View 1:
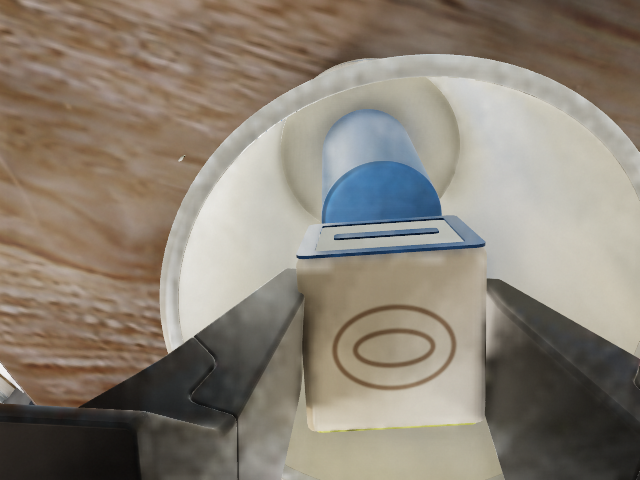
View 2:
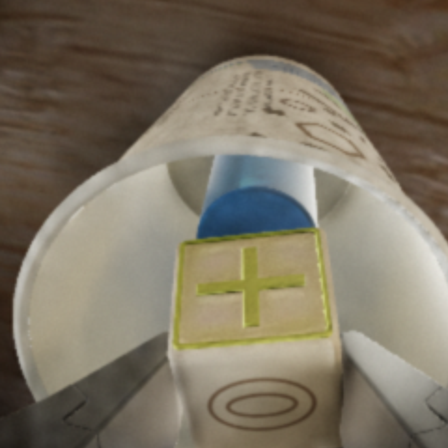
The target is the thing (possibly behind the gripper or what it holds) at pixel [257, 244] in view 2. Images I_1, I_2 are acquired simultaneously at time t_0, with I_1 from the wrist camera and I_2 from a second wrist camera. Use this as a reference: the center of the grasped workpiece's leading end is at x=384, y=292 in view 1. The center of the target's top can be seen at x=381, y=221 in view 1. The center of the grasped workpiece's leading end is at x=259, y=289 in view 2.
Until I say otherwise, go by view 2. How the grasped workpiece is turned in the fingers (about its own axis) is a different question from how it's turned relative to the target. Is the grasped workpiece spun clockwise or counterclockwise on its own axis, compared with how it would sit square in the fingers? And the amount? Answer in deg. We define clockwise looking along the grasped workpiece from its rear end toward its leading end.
Counterclockwise, 6°
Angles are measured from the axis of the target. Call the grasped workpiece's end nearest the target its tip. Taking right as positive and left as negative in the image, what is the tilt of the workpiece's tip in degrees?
-2°
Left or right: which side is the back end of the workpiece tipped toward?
Right
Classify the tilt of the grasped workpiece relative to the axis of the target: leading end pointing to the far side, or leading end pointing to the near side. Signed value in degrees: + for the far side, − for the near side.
-10
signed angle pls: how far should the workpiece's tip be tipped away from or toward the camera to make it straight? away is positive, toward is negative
+10°
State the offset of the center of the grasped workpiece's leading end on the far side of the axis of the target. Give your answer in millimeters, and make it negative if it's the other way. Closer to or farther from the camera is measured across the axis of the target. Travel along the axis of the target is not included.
-4.6
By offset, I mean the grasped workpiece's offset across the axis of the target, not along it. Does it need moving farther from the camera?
Yes.
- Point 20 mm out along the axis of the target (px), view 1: x=389, y=256
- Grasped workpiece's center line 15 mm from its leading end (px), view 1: x=391, y=319
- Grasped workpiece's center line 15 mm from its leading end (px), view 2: x=257, y=342
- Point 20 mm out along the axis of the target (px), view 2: x=253, y=288
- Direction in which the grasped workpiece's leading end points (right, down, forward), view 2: [0.08, -0.63, 0.77]
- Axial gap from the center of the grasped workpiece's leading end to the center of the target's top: 28.0 mm
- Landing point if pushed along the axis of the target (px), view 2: x=263, y=227
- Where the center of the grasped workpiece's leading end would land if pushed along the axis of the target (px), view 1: x=373, y=237
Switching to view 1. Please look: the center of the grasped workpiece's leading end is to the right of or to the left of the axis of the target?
Left
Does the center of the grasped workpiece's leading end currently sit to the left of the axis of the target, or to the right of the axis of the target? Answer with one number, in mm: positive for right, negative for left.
-2.7
